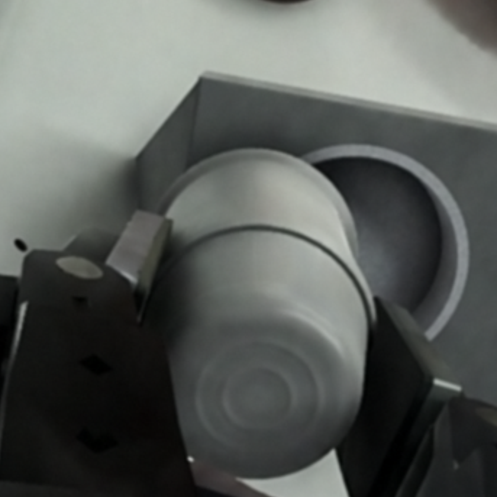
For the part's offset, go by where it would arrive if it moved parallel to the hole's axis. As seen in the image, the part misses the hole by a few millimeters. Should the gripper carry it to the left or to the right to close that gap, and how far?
To the right, 20.0 mm
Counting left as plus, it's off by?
20.0 mm
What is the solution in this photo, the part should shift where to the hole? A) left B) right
B
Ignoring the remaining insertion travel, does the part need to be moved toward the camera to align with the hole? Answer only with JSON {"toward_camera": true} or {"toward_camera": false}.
{"toward_camera": false}
